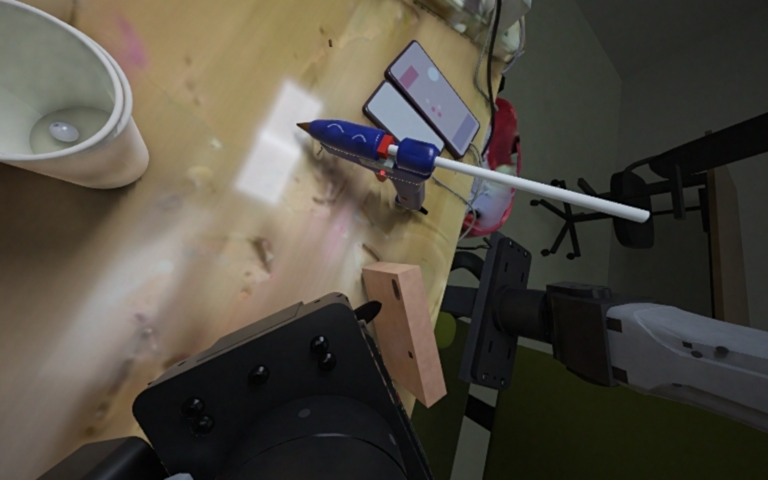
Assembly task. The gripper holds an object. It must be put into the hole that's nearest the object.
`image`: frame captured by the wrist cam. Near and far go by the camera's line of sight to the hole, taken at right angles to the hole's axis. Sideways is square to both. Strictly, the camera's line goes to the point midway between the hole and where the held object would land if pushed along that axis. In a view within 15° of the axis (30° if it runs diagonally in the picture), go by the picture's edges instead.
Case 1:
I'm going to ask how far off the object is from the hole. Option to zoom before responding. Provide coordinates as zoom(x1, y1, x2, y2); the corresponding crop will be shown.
zoom(330, 250, 430, 350)
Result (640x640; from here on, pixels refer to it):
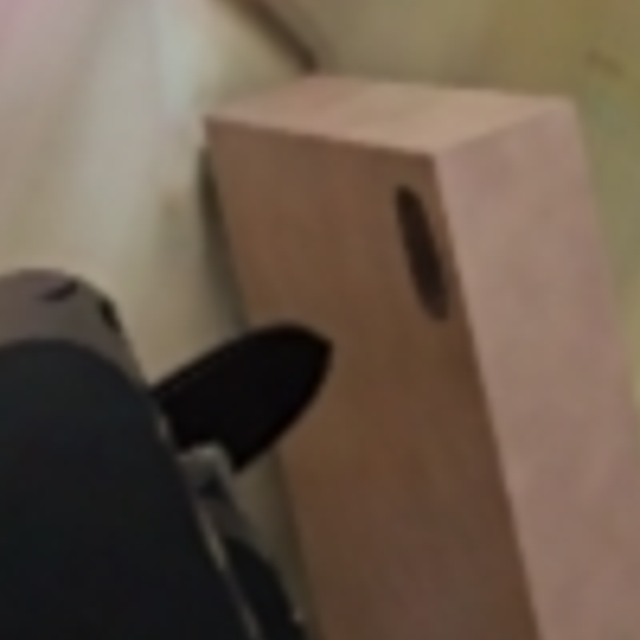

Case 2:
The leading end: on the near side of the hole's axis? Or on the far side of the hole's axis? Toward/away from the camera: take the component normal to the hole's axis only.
Far side

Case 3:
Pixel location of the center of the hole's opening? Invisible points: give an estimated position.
[421, 253]

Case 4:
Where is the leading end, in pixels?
[322, 342]

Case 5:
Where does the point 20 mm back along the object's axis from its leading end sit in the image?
[197, 425]

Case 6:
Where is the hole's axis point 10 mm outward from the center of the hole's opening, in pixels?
[357, 280]

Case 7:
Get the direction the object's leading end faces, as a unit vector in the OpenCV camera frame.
[0.76, -0.37, 0.53]

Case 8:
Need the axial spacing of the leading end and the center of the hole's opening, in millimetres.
13.5 mm

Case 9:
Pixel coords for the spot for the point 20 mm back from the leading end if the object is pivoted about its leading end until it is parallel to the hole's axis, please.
[186, 401]

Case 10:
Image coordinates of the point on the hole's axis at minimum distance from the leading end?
[334, 289]

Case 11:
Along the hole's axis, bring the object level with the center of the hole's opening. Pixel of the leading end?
[406, 305]

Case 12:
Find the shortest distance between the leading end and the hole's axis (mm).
10.8 mm
